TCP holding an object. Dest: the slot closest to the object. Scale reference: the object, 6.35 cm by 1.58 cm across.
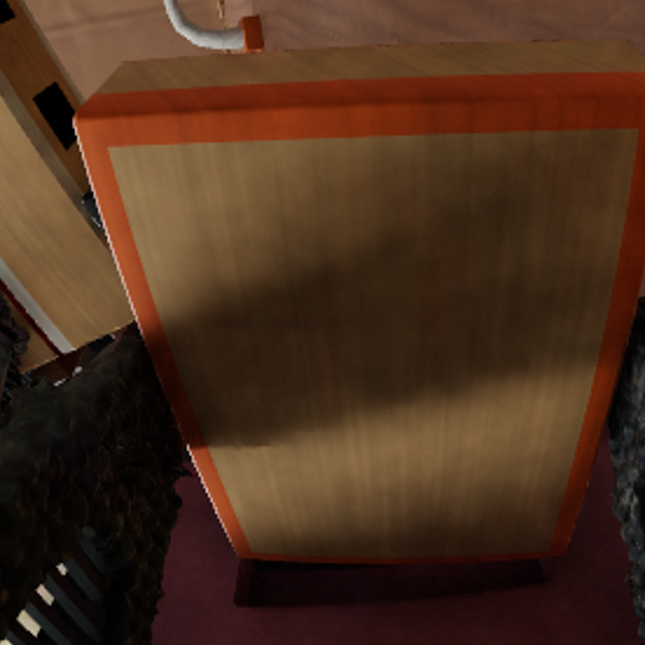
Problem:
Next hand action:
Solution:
Swing the object's tail end 13° further from the camera, pivoting on its leading end. Turn it 5° anticlockwise, as seen from its tail end. Move the object 2.5 mm to the left. Then push it straight in.
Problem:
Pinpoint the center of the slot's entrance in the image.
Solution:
[392, 568]
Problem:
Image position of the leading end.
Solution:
[400, 531]
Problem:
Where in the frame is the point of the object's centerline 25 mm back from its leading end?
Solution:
[395, 463]
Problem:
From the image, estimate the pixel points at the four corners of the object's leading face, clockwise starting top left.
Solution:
[248, 495], [555, 491], [566, 557], [236, 559]
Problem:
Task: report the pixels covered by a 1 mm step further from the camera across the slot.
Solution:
3.6
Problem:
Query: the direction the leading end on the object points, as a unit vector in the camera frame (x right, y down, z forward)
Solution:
[0.06, 0.87, 0.49]
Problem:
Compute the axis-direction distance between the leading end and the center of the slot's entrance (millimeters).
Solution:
12.3 mm
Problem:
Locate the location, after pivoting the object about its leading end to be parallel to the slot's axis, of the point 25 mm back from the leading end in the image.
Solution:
[390, 440]
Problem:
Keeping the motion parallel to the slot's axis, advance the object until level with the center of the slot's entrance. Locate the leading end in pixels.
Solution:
[404, 568]
